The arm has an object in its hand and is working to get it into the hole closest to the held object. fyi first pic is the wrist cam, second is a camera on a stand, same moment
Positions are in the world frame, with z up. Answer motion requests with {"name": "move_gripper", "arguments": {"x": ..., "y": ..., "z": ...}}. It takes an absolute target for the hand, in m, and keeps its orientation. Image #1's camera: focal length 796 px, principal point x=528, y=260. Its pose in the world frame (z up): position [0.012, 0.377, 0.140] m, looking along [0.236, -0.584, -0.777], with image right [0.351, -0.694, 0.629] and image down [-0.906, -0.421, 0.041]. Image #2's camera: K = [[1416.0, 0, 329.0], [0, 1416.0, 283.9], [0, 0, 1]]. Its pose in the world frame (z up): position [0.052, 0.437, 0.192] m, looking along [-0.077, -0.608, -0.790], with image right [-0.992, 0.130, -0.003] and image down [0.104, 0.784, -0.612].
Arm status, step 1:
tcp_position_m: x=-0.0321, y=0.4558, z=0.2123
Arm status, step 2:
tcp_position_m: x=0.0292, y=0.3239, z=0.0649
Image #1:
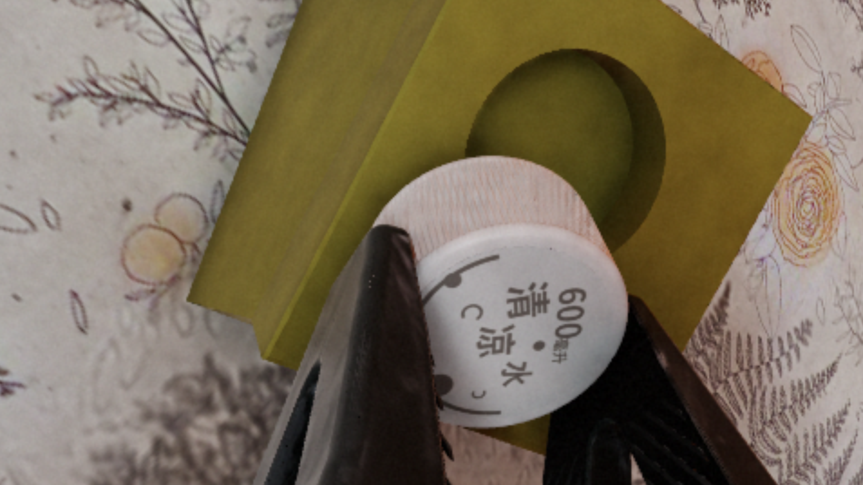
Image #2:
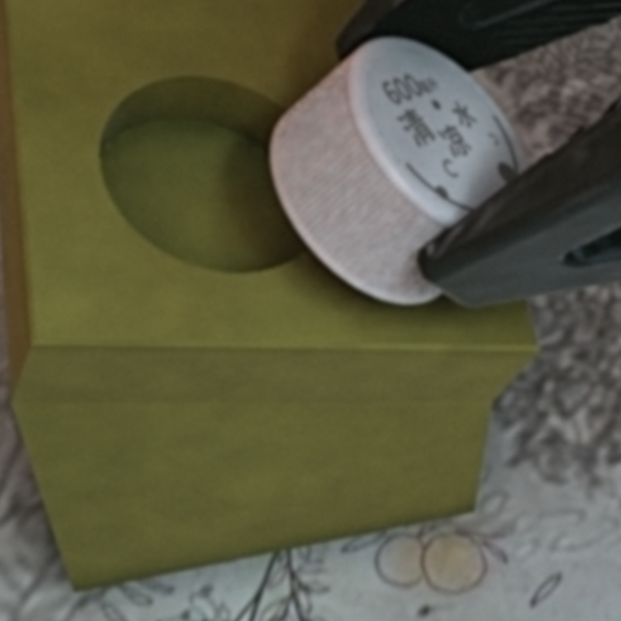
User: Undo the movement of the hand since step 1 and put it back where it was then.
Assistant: {"name": "move_gripper", "arguments": {"x": -0.0321, "y": 0.4558, "z": 0.2123}}
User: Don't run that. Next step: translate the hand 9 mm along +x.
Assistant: {"name": "move_gripper", "arguments": {"x": 0.0382, "y": 0.3239, "z": 0.0649}}
